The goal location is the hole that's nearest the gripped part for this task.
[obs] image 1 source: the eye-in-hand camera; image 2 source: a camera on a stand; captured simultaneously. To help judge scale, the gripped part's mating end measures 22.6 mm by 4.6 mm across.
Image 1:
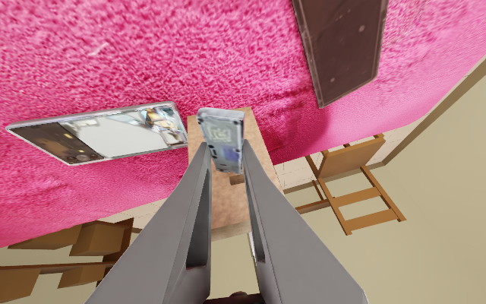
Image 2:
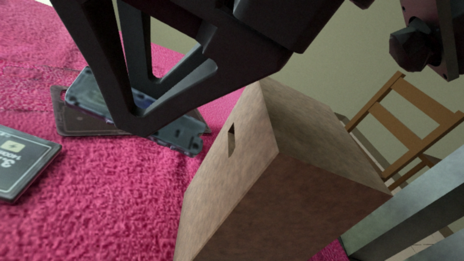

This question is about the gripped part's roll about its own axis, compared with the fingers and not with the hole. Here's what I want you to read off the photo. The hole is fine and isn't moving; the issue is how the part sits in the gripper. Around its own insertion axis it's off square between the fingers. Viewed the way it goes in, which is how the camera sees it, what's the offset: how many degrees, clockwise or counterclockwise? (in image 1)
14.4 degrees clockwise

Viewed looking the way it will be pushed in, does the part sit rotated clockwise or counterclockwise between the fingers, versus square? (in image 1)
clockwise

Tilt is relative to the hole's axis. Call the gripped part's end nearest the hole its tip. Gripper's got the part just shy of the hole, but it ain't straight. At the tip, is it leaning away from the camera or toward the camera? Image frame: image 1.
Away

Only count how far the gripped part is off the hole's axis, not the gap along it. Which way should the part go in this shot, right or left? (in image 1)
It should go right.

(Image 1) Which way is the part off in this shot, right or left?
It's off to the left.

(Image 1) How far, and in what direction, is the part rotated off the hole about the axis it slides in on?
21.9 degrees clockwise
